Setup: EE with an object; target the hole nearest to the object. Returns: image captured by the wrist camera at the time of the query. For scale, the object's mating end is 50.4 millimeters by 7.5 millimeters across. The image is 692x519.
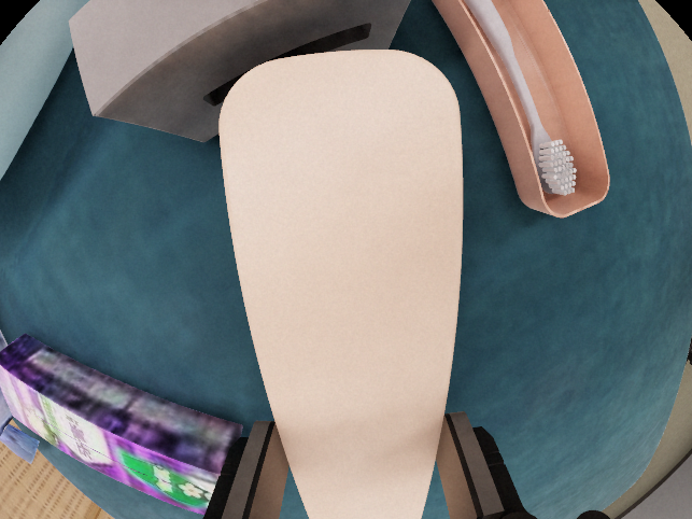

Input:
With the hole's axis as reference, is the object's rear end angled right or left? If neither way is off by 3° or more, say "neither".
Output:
Left

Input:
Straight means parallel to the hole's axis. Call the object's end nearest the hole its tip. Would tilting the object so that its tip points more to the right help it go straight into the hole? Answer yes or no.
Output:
no

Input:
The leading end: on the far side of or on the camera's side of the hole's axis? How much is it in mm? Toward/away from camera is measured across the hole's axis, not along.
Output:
Camera's side, 25 mm

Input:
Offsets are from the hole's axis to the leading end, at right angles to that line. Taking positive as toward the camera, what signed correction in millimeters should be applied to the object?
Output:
-25 mm

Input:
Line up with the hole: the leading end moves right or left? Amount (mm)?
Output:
Left, 10 mm

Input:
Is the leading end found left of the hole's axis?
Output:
No

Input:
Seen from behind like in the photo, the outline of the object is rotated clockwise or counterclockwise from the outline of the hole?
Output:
counterclockwise

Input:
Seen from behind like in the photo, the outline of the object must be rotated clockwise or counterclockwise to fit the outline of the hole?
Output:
clockwise

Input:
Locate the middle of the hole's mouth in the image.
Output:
(287, 60)

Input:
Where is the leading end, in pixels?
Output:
(332, 56)

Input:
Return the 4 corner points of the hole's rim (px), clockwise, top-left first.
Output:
(200, 98), (372, 21), (368, 37), (214, 106)

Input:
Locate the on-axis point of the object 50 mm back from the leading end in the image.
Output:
(349, 276)

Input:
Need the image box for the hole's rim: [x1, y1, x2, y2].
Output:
[200, 21, 372, 106]

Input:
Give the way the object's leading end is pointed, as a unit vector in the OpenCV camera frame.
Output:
[-0.07, -0.91, -0.41]

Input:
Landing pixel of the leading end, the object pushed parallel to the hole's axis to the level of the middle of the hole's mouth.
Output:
(303, 5)

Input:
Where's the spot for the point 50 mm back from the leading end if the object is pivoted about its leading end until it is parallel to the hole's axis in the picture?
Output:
(425, 259)
